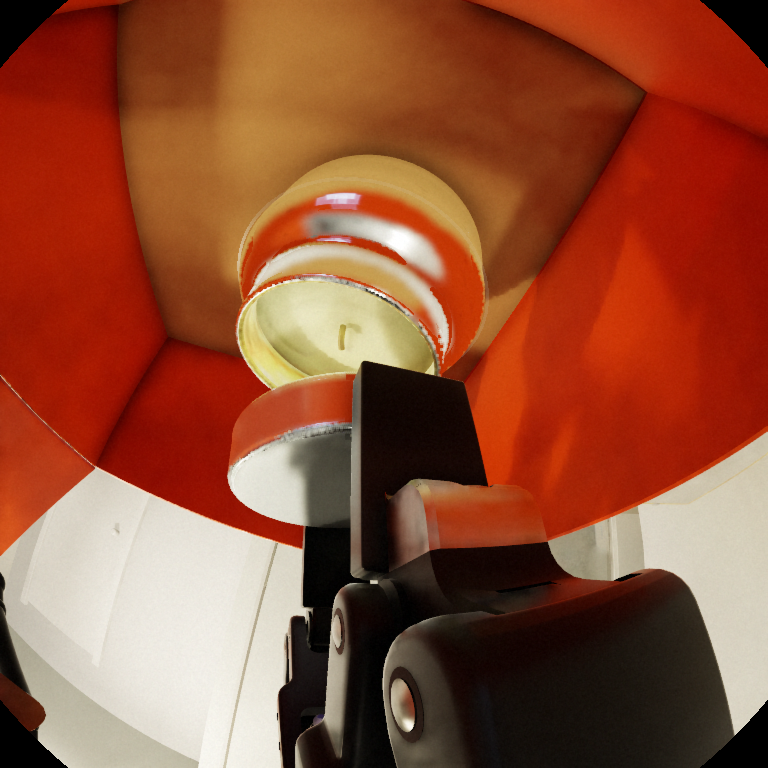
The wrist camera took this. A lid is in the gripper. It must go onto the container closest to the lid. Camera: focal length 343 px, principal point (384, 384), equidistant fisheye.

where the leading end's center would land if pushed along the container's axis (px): (362, 399)
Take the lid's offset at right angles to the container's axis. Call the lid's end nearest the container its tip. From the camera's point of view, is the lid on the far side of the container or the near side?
The far side
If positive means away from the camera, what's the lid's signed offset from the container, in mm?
+12 mm
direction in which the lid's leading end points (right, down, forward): [-0.11, -0.76, 0.64]
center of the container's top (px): (332, 365)
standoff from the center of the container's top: 17 mm
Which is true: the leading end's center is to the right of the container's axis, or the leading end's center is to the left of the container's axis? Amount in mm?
11 mm right
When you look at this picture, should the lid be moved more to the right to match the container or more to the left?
left
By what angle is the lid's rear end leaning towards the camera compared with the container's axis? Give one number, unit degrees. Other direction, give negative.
+7
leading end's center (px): (349, 448)
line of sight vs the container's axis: 53°
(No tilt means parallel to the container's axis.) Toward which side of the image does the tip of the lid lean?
Left
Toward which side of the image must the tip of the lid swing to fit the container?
Right
